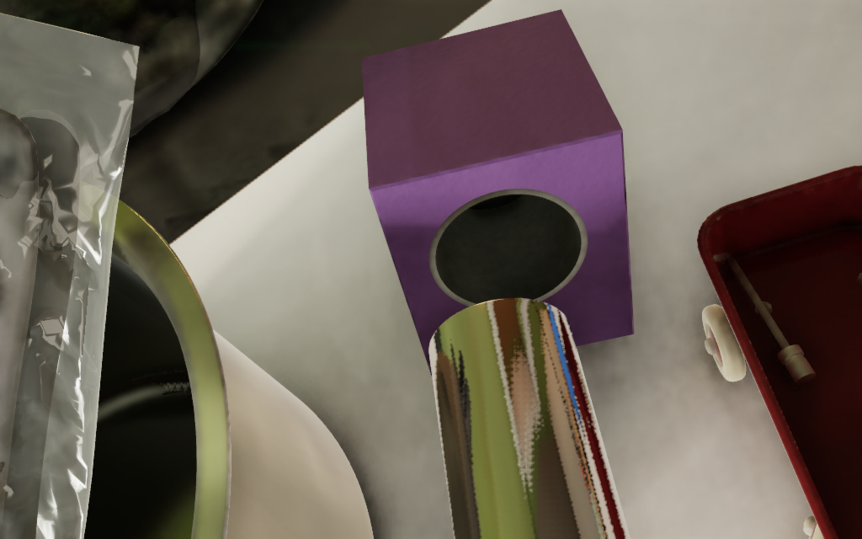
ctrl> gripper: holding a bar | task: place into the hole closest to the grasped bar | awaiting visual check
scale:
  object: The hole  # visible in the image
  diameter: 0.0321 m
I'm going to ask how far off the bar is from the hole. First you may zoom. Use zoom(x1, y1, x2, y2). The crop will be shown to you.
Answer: zoom(210, 49, 700, 539)
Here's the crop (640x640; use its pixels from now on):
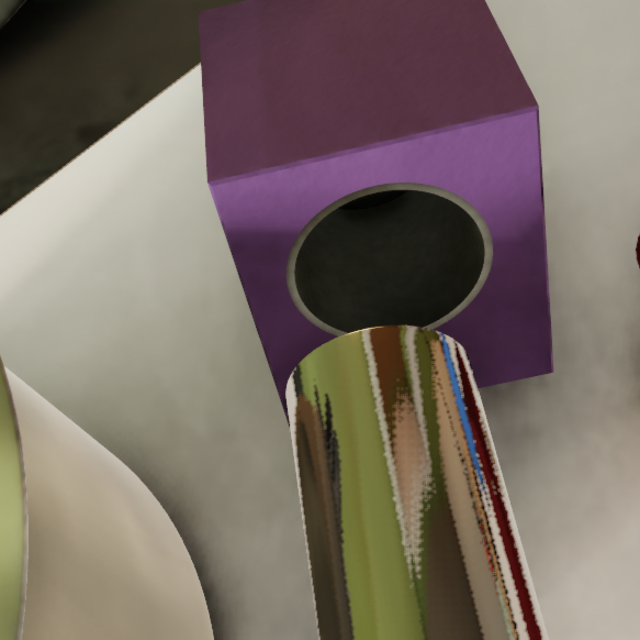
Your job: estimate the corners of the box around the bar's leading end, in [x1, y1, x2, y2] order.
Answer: [285, 323, 469, 433]
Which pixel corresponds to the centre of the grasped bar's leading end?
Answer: (378, 382)
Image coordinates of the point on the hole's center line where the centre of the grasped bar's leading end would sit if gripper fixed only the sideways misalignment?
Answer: (416, 372)
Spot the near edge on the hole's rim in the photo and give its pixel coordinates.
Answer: (373, 193)
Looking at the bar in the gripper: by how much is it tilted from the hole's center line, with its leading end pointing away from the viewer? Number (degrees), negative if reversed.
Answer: -7.8
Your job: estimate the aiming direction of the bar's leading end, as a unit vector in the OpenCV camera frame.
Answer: [-0.11, -0.76, 0.64]
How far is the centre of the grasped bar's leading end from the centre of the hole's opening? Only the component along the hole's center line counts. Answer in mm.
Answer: 24.2 mm
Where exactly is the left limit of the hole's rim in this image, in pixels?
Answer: (296, 289)
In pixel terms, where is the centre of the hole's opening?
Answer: (389, 267)
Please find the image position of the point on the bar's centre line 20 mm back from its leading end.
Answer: (402, 500)
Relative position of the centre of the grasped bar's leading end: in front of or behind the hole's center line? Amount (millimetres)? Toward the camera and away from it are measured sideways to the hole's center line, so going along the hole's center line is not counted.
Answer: 0.2 mm behind
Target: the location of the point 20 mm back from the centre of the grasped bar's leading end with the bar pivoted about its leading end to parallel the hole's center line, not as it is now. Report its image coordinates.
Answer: (401, 489)
